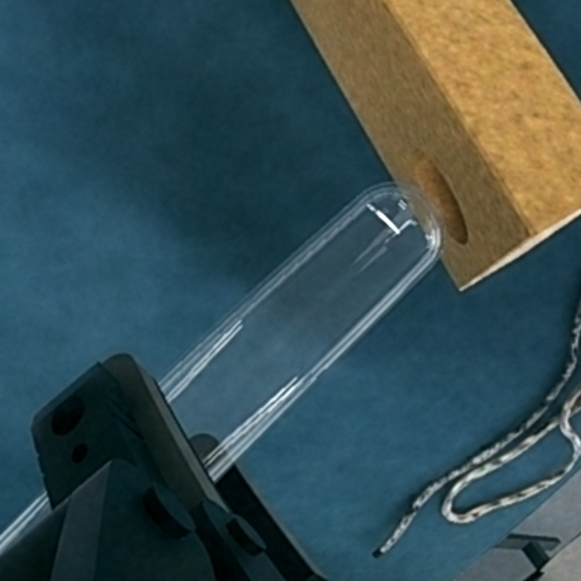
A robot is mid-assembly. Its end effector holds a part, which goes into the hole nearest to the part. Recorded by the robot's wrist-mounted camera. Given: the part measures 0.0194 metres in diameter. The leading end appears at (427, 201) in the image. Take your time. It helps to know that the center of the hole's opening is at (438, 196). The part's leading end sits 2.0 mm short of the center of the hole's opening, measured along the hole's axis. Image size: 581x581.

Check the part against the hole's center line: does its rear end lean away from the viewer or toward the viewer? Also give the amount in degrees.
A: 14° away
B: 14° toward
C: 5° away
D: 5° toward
B
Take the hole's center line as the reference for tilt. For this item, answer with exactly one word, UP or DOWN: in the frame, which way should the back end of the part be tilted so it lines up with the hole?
UP
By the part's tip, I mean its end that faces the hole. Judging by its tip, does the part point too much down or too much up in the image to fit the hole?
up
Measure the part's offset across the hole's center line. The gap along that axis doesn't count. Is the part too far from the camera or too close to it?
Too far from the camera, by 2 mm.
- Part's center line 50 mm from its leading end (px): (237, 381)
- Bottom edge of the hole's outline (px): (464, 244)
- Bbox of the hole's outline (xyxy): [410, 148, 468, 244]
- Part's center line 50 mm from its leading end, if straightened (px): (203, 325)
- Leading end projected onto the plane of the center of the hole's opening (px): (435, 197)
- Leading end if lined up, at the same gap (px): (429, 201)
